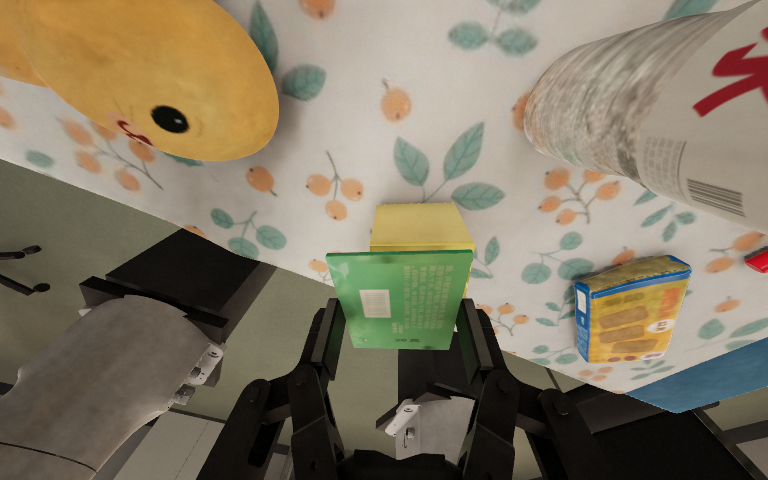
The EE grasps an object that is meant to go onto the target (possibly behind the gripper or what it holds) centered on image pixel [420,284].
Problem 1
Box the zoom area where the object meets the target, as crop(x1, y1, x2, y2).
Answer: crop(280, 160, 540, 420)
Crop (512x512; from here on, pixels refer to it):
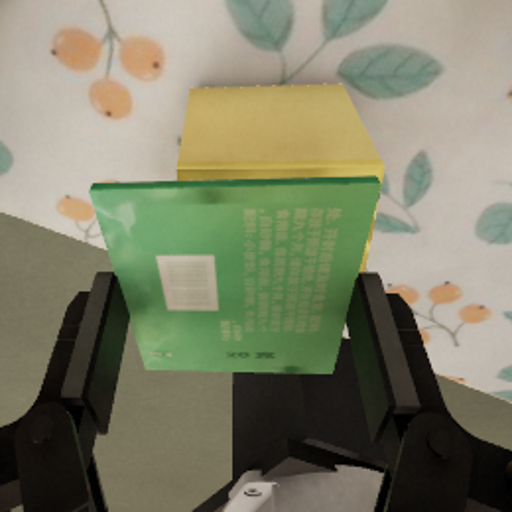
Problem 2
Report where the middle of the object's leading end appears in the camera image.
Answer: (234, 291)
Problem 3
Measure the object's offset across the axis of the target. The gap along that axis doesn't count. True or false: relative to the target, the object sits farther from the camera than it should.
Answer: False
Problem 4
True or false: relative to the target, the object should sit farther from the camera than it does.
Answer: True
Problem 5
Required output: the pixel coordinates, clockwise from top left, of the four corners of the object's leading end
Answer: (87, 179), (378, 174), (331, 365), (147, 362)
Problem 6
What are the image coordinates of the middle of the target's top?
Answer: (275, 244)
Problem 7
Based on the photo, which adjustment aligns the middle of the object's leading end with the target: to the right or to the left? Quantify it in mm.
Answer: right, 14.9 mm
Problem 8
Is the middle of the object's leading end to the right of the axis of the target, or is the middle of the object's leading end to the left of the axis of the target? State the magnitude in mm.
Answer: left, 14.9 mm
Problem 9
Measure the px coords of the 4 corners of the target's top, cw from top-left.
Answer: (174, 169), (387, 166), (358, 306), (189, 305)
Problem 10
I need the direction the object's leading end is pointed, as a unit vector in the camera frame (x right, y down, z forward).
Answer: [0.05, -0.64, 0.76]
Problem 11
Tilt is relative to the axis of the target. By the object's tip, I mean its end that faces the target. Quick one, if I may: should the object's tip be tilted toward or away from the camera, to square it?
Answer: Away
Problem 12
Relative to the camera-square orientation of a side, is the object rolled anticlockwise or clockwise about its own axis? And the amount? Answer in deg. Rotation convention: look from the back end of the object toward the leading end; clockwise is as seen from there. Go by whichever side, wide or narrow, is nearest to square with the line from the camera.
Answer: anticlockwise, 2 degrees
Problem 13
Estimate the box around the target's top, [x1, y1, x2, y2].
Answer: [174, 166, 387, 306]
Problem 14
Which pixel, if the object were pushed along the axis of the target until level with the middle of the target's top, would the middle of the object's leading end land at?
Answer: (234, 220)
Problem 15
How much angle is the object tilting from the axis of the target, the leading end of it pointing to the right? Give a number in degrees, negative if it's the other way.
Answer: +1
